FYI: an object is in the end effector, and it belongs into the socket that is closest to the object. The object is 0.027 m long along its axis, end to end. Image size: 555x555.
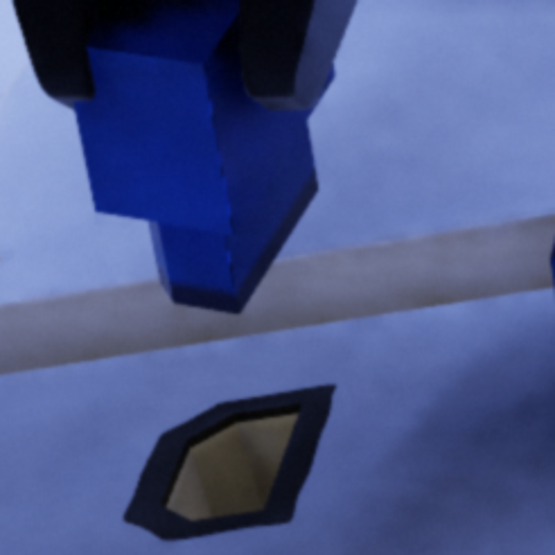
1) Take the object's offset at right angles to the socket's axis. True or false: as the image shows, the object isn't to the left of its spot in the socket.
True
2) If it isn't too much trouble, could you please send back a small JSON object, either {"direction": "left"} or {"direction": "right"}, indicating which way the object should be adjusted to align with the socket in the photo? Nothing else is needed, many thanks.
{"direction": "left"}
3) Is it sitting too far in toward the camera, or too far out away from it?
Too far in toward the camera
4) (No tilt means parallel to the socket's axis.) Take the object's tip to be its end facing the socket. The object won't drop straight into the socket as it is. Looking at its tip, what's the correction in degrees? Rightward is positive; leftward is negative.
+5°
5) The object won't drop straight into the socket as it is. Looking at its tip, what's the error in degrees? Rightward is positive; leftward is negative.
-5°
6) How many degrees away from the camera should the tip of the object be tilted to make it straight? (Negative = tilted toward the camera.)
-16°
